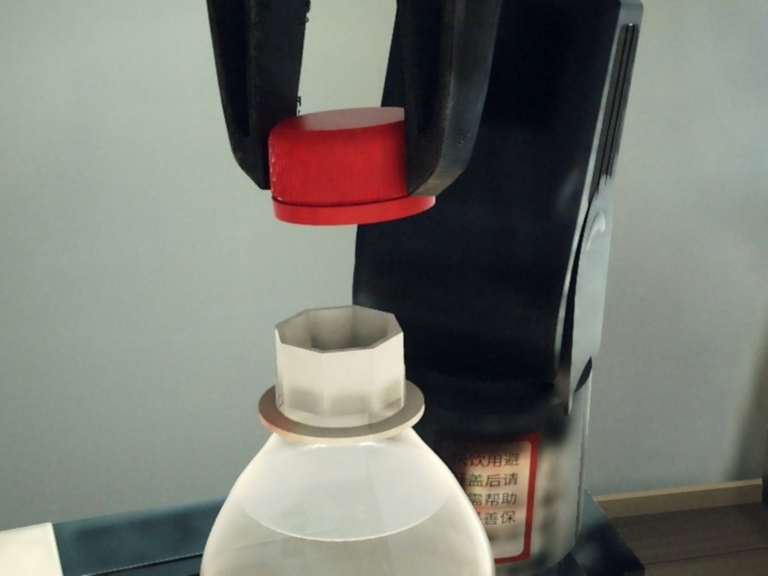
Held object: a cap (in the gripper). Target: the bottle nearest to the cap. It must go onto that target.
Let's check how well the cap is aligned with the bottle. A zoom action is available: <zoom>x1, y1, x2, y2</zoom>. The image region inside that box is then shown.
<zoom>140, 80, 500, 440</zoom>
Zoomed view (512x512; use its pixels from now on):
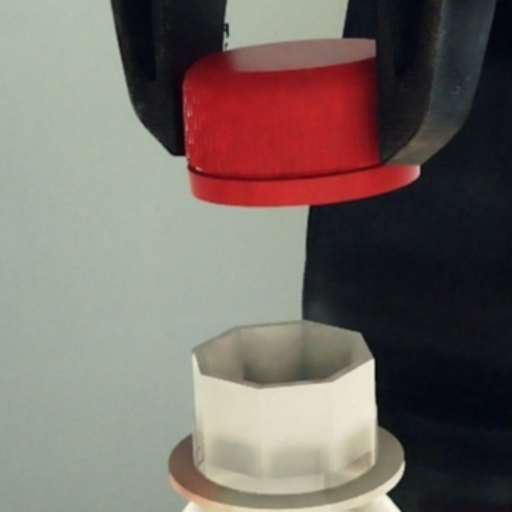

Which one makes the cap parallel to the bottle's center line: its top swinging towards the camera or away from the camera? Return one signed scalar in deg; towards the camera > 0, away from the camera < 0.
5.9

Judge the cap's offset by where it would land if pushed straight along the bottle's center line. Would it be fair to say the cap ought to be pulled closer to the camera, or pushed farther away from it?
pushed

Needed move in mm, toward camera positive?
-1 mm

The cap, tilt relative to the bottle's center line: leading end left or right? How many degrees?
3.0 degrees right

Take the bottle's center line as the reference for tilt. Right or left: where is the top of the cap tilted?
left

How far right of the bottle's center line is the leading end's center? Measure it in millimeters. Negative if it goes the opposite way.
4

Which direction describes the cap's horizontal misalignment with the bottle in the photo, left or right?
Right

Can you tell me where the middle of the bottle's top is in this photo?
(281, 353)

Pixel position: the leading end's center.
(305, 180)

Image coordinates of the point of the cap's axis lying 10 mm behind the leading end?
(298, 106)

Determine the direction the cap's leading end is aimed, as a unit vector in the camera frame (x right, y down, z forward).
[0.08, 0.96, 0.26]

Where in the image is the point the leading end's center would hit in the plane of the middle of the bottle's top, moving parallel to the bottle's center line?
(311, 354)
